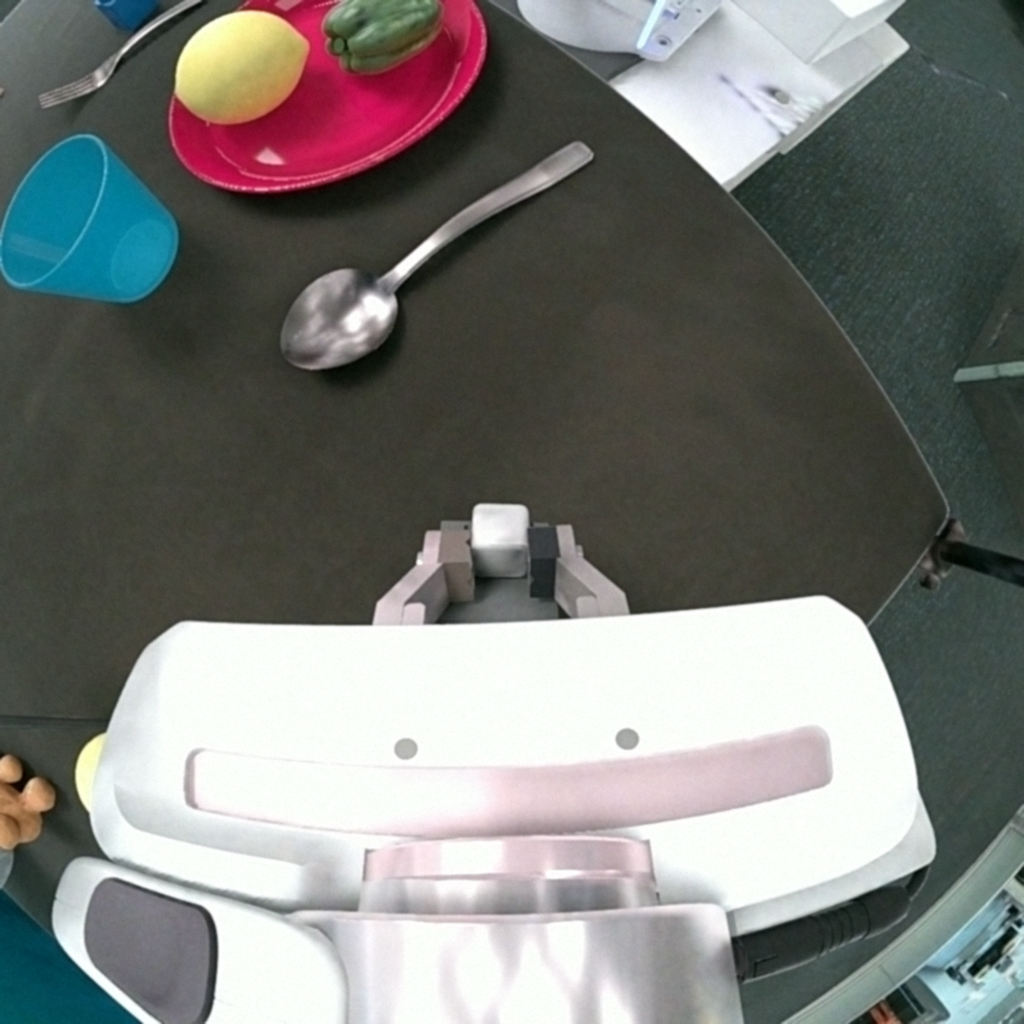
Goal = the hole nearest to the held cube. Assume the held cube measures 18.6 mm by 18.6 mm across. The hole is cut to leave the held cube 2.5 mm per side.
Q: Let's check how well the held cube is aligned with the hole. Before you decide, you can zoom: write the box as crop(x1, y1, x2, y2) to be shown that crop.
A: crop(410, 490, 550, 630)
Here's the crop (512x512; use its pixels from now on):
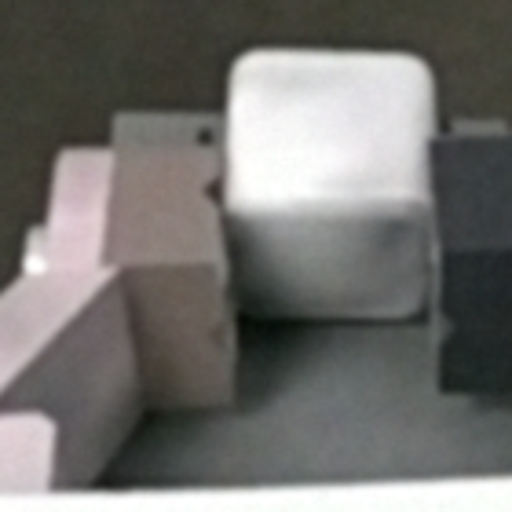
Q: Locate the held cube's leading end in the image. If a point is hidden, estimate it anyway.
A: x=325, y=245
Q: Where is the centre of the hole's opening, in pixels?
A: x=344, y=238
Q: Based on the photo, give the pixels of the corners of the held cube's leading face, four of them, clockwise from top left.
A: x=236, y=169, x=415, y=173, x=421, y=326, x=229, y=322
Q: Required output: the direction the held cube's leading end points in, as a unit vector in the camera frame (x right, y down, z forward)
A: [-0.05, 0.66, 0.75]
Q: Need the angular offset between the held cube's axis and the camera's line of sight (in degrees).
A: 37°
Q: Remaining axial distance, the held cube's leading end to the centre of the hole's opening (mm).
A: 3.2 mm
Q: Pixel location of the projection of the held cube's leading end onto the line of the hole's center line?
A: x=345, y=215
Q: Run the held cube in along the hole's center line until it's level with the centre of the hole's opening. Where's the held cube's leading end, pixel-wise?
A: x=324, y=269
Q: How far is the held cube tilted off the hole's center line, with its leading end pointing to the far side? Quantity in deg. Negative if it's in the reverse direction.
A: 10
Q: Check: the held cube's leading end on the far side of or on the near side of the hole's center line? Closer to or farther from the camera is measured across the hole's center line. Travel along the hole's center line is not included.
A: near side
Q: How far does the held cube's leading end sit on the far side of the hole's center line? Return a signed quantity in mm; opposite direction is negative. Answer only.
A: -4.4
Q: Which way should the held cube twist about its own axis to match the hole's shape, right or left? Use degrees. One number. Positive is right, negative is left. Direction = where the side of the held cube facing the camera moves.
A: 0
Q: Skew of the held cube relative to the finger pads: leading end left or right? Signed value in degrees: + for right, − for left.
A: -4
